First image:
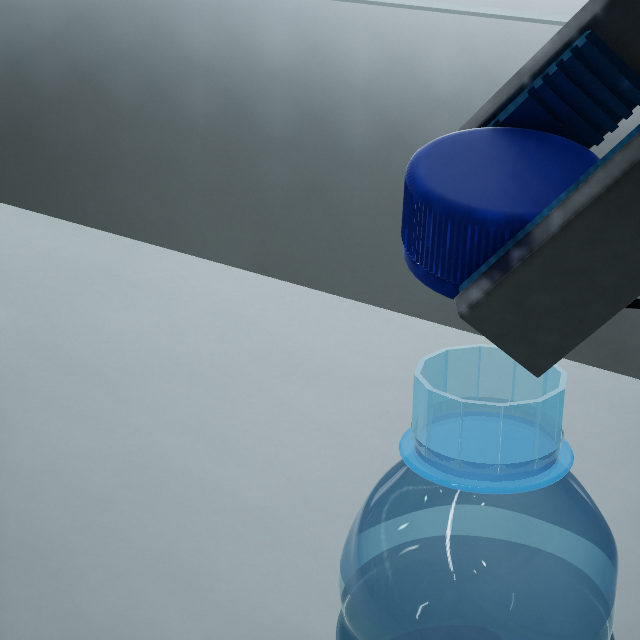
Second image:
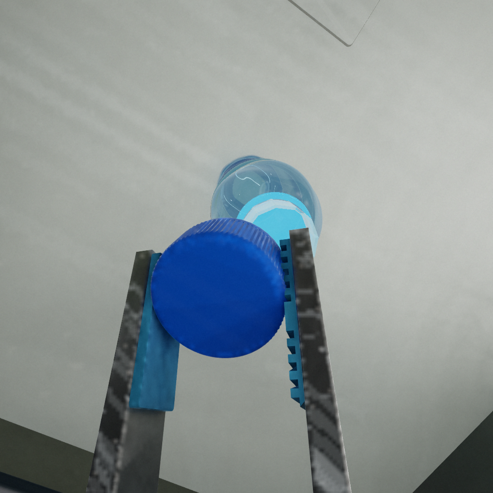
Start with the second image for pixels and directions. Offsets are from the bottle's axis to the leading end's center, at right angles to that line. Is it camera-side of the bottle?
Yes.
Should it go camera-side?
No.
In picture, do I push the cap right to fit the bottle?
Yes
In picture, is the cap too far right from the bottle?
No
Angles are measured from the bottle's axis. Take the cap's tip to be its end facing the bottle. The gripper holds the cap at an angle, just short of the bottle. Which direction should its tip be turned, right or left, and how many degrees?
Left, 12 degrees
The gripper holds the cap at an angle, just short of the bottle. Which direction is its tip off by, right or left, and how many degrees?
Right, 12 degrees
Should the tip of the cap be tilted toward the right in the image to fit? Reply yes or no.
no
